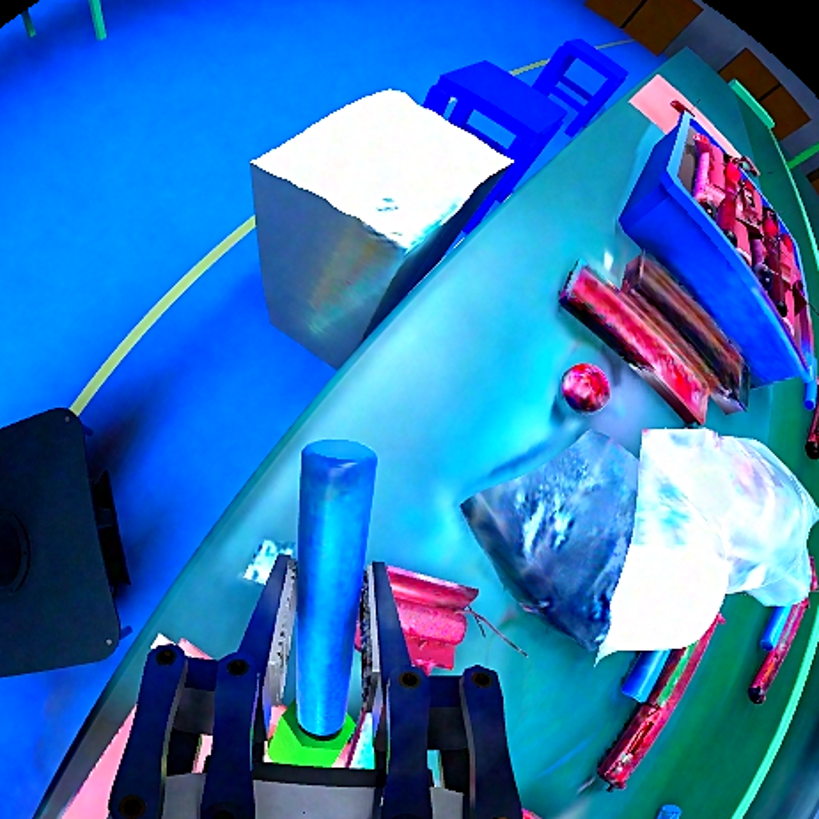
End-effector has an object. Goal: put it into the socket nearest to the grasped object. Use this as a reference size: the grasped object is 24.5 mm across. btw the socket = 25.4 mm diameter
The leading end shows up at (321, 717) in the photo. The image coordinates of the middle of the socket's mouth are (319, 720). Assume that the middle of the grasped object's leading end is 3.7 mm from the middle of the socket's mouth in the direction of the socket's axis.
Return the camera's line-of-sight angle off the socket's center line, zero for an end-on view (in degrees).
38°

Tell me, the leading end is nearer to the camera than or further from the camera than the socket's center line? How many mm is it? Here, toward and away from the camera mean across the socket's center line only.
nearer, 0.4 mm

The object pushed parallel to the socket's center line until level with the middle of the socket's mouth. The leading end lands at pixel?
(319, 721)

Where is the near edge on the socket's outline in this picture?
(310, 738)

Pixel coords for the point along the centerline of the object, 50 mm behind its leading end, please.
(324, 653)

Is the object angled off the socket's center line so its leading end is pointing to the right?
yes

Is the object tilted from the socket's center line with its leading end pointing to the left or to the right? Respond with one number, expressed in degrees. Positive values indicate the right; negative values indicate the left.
13

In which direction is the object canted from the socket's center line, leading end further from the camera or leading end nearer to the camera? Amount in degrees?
further, 6°

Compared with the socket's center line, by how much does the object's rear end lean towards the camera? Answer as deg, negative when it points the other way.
6

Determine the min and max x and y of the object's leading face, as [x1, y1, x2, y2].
[298, 699, 344, 736]

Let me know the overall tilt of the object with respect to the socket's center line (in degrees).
14°
